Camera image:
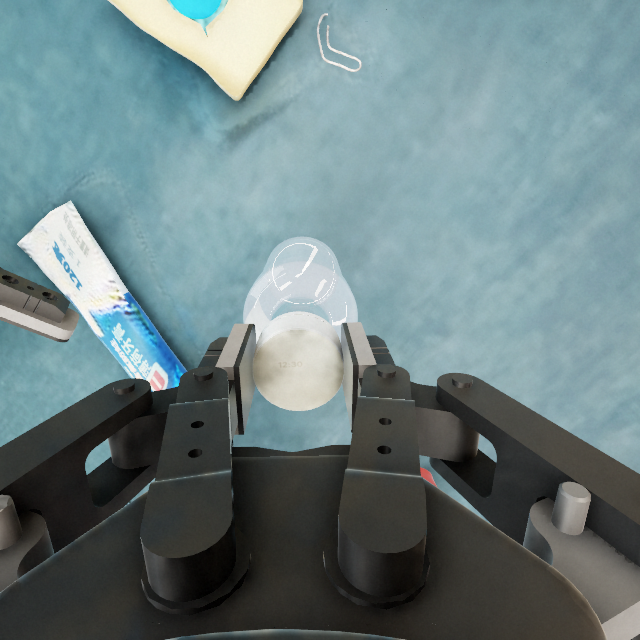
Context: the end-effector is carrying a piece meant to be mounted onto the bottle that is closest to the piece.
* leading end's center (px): (299, 350)
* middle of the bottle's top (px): (299, 334)
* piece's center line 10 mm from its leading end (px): (298, 362)
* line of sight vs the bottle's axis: 17°
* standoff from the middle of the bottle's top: 21.5 mm
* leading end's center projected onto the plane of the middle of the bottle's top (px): (300, 334)
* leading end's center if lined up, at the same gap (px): (298, 351)
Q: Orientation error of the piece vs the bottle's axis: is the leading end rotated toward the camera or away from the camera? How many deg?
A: 5° toward
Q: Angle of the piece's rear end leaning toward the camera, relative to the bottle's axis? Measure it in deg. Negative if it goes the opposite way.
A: -5
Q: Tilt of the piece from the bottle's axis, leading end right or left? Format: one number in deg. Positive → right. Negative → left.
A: -1
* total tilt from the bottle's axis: 6°
